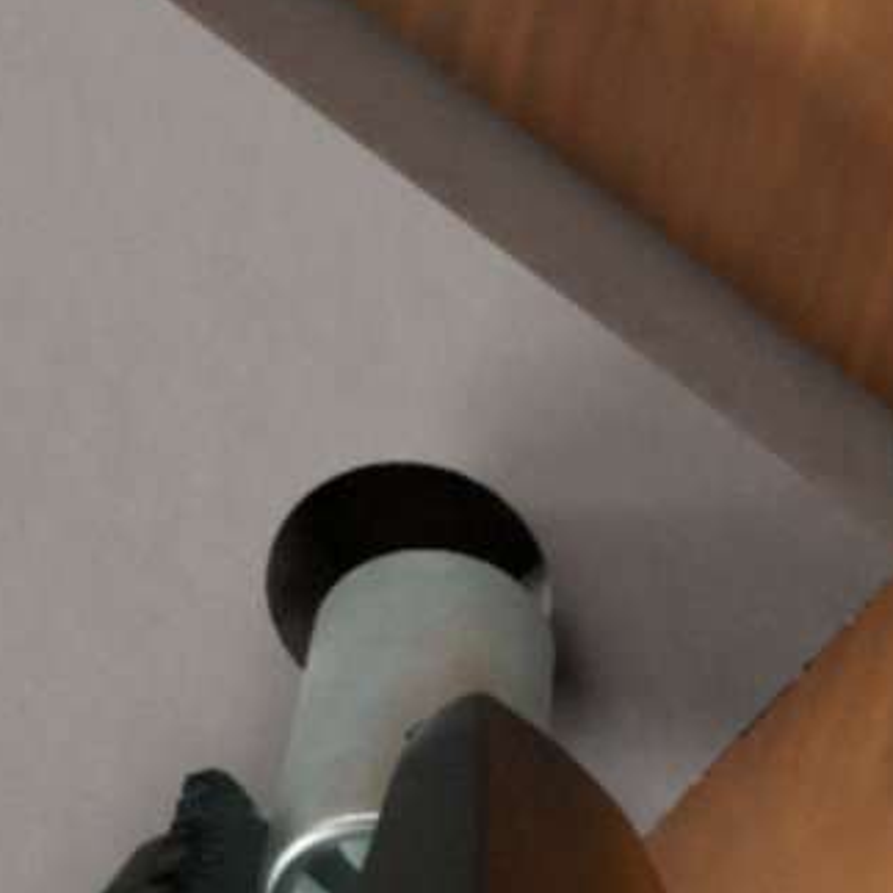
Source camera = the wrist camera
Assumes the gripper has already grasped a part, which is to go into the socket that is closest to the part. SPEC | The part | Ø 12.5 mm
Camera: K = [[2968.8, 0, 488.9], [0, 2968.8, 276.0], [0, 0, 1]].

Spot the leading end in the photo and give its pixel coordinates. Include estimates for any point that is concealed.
(434, 641)
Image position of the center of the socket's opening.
(407, 591)
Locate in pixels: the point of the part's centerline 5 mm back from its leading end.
(424, 703)
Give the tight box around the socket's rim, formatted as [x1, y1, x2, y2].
[266, 462, 549, 717]
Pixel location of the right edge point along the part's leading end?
(553, 665)
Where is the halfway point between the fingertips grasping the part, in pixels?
(392, 825)
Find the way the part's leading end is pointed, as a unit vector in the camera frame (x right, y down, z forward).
[0.09, -0.51, 0.85]
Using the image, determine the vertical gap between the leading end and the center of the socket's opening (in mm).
1.8
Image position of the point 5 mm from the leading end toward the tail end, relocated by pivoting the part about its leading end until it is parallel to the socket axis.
(425, 689)
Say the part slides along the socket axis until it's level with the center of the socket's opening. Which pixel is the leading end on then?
(438, 625)
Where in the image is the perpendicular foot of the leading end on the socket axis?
(403, 607)
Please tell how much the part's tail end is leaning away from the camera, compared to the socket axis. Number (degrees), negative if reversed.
+10
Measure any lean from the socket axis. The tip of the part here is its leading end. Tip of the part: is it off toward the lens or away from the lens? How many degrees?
Toward the lens, 10°
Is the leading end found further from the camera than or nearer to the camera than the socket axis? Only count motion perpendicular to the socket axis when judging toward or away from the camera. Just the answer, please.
further
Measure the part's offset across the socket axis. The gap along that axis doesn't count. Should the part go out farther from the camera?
No
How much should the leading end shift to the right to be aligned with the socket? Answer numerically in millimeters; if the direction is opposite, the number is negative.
-1.9
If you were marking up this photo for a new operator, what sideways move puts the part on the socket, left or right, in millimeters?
Left, 1.9 mm
